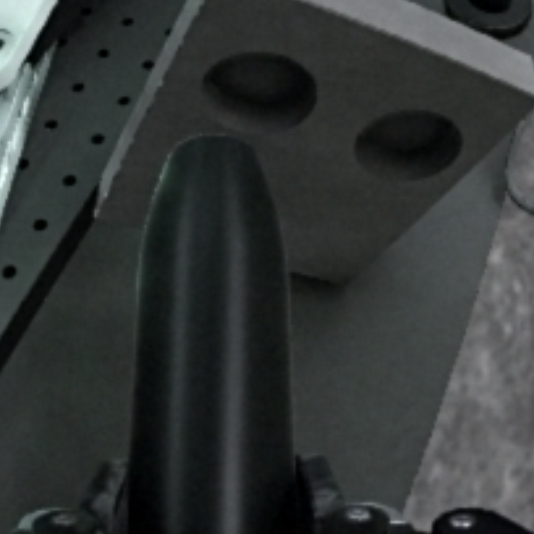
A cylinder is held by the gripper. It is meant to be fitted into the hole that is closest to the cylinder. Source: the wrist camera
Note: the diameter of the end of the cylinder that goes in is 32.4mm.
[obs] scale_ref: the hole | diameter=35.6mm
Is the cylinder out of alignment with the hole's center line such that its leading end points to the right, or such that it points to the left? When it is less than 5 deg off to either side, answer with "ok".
ok
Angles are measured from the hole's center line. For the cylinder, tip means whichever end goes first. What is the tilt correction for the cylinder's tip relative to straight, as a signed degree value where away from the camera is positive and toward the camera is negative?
+6°
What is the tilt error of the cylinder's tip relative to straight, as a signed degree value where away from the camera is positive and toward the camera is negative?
-6°
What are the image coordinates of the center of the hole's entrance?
(258, 95)
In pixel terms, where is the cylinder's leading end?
(213, 156)
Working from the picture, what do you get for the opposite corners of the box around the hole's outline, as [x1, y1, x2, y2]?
[199, 51, 317, 134]
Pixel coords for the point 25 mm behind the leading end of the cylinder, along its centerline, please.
(213, 235)
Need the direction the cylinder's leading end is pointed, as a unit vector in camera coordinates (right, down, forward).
[0.01, -0.87, 0.49]
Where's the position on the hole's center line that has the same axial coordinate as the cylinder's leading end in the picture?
(256, 160)
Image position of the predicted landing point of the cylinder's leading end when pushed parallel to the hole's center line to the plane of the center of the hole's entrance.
(218, 91)
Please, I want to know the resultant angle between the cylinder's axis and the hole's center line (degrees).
7
